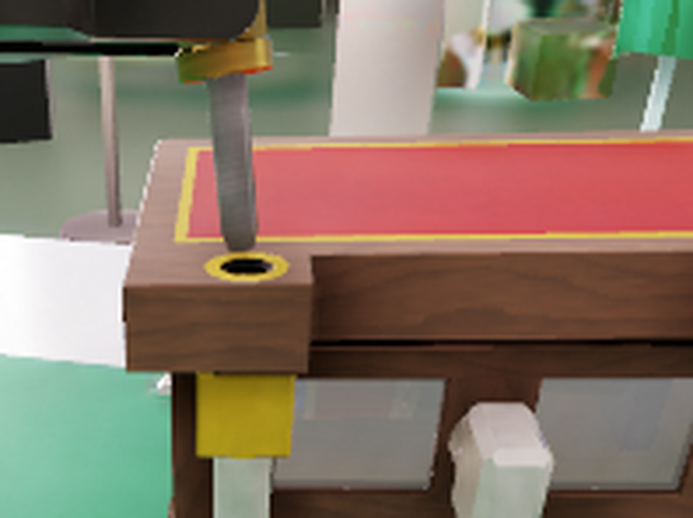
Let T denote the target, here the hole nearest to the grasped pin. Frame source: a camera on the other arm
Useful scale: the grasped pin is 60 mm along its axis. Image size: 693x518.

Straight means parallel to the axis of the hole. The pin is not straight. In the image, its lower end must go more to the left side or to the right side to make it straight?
left

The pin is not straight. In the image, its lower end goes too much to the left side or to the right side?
right

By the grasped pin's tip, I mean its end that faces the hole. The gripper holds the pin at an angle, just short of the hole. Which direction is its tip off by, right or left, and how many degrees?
Right, 7.3 degrees

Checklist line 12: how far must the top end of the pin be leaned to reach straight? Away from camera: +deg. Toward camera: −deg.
-11.9°

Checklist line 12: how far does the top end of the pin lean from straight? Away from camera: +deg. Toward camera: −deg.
11.9°

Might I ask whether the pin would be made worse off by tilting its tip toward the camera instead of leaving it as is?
Yes

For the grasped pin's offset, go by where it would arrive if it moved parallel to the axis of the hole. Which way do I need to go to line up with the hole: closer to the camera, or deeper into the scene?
Closer to the camera.

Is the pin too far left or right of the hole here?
left
